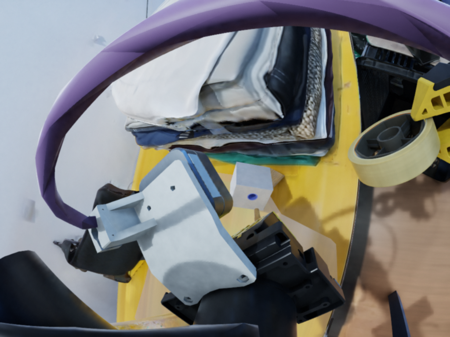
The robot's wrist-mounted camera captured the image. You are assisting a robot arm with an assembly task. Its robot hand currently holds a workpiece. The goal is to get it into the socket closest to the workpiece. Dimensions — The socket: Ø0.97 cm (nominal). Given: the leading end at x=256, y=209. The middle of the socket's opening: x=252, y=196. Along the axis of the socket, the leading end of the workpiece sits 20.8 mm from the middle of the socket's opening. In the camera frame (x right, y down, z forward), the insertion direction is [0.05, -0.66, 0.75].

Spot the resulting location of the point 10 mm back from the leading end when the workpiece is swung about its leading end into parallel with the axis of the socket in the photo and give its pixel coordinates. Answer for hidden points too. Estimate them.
x=257, y=217
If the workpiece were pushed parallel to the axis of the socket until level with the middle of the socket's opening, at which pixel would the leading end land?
x=255, y=195
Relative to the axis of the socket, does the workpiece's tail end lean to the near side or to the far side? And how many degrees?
Hard to tell from this view: somewhere between 23° to the near side and 6° to the far side. I'd look again from closer, or from another side.
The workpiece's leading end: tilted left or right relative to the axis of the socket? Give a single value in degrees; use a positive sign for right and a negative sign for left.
-2
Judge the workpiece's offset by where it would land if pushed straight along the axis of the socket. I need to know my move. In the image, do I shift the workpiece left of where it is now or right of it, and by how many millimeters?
Left of it, 3.7 mm
